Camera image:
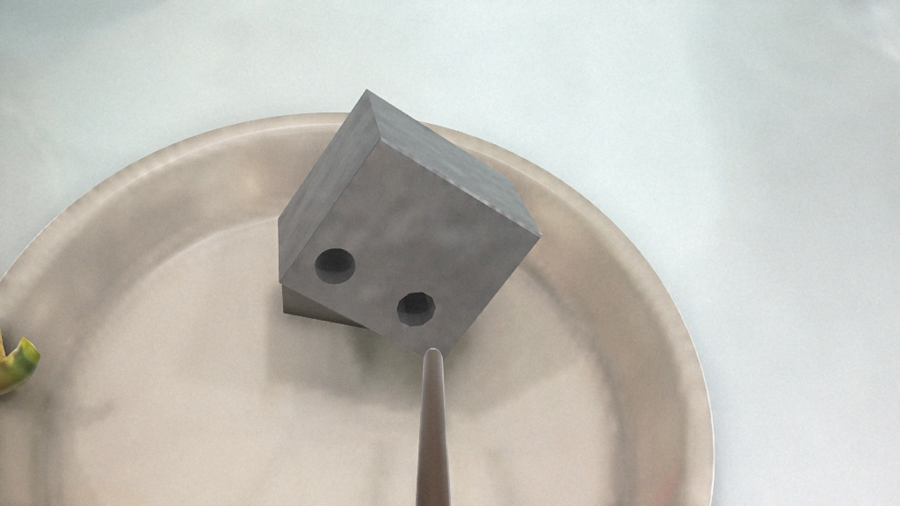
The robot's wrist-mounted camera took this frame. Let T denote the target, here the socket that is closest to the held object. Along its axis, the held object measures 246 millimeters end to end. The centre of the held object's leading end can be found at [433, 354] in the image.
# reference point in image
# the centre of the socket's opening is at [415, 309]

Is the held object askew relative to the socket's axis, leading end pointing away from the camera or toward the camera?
away

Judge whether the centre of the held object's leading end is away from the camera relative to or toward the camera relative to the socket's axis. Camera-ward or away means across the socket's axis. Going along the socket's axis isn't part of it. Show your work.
Leading end at [433, 354], socket at [415, 309]
Gap along the axis ≈ 22.3 mm
Pushed straight in, it lands at [418, 303]
Its miss has a component of 5.1 px toward the camera
Scale that way ≈ 3.53 px/mm
Offset = 5.1 / 3.53 = 1.4 mm
Final answer: toward

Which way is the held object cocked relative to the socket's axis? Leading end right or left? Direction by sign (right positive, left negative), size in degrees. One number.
6
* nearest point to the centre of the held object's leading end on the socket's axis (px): [429, 361]
